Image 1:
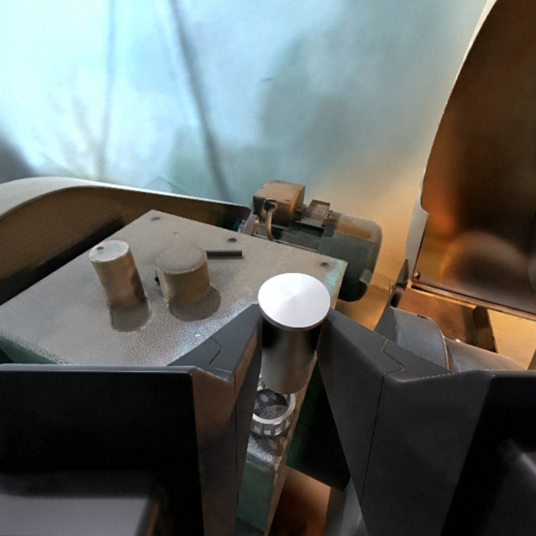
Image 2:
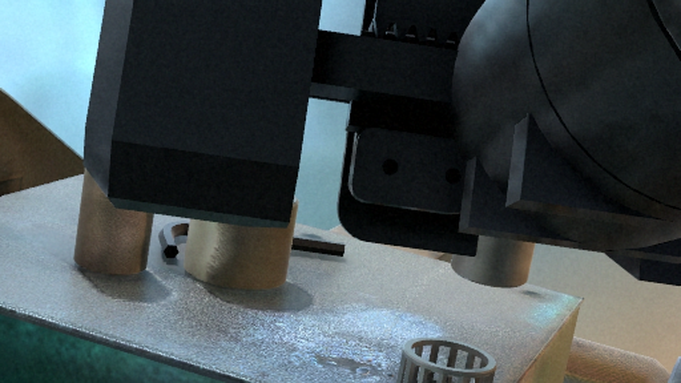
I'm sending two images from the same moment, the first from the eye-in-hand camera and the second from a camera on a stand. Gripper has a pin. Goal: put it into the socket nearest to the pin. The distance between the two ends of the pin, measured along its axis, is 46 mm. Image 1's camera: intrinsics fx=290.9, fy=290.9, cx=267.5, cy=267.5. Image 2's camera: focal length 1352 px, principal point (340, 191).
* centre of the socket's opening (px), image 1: (268, 396)
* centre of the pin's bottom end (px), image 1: (284, 370)
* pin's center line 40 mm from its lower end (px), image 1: (292, 308)
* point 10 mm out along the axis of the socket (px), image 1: (269, 385)
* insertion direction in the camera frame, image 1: [-0.04, 0.77, 0.64]
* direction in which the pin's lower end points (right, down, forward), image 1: [-0.02, 0.73, 0.68]
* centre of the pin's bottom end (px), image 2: (488, 274)
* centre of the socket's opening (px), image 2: (449, 354)
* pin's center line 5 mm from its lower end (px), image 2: (492, 255)
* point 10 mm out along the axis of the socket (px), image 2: (457, 318)
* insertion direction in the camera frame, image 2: [-0.17, 0.96, 0.22]
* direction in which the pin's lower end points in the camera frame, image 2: [-0.16, 0.95, 0.28]
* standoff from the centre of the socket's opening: 23.1 mm
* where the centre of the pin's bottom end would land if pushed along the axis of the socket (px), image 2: (471, 358)
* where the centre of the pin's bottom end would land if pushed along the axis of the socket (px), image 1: (280, 398)
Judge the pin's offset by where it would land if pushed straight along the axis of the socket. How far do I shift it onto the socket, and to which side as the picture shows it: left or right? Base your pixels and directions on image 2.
5.6 mm to the left
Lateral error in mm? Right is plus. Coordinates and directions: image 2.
5.6 mm
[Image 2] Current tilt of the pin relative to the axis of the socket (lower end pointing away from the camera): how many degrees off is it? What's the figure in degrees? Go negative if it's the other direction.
3.5
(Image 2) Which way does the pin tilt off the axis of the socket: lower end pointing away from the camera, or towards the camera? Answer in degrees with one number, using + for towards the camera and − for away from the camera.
-3.5
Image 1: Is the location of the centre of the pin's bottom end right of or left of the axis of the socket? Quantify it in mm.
right, 5.6 mm
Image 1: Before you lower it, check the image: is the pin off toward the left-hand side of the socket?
No
